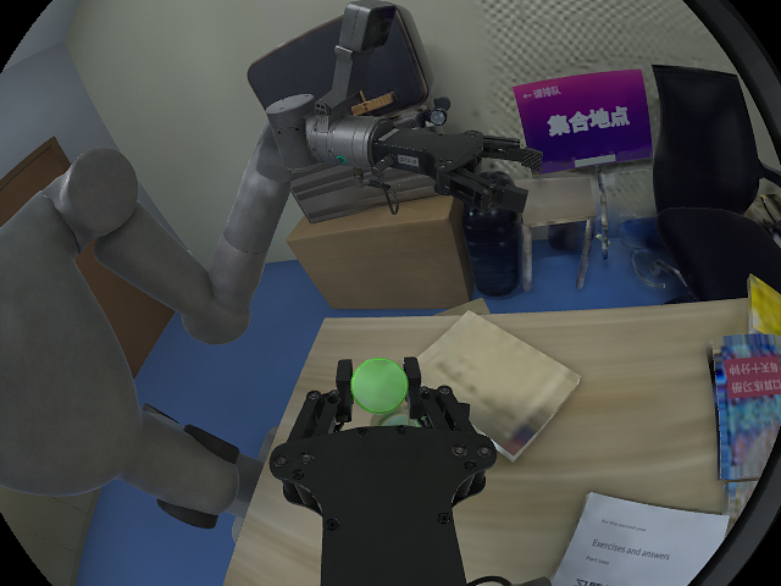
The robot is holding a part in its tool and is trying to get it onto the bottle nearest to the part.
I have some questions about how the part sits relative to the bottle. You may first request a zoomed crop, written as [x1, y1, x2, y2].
[330, 330, 460, 460]
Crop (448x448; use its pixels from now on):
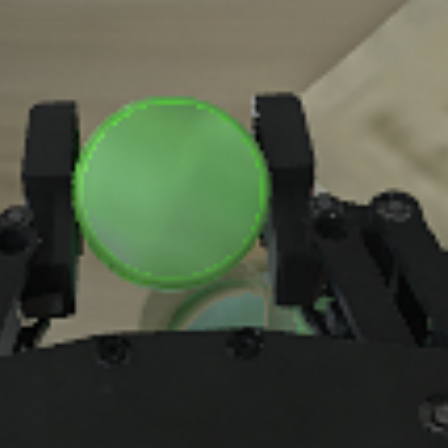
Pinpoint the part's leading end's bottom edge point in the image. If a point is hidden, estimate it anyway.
x=167, y=291
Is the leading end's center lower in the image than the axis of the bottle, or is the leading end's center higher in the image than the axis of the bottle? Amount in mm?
14.6 mm higher
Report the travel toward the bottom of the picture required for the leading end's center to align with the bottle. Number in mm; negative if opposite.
14.6
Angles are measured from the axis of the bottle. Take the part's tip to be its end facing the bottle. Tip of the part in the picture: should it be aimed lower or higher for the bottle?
lower
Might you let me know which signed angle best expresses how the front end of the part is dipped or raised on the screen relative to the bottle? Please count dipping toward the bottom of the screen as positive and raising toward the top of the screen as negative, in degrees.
-21°
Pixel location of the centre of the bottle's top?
x=203, y=319
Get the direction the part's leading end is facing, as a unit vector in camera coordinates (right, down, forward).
[-0.03, 0.41, 0.91]
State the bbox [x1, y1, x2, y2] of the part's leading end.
[78, 112, 261, 291]
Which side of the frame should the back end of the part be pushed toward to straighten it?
Left
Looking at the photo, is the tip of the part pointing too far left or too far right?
It's pointing too far left.
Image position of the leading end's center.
x=169, y=201
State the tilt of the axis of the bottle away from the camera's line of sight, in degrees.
28
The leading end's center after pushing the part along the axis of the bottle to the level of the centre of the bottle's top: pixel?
x=205, y=243
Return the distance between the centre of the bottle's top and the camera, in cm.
18.5 cm
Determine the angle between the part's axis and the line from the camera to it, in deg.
6
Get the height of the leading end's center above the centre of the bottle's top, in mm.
17.4
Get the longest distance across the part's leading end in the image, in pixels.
184
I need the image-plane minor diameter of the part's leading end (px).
179
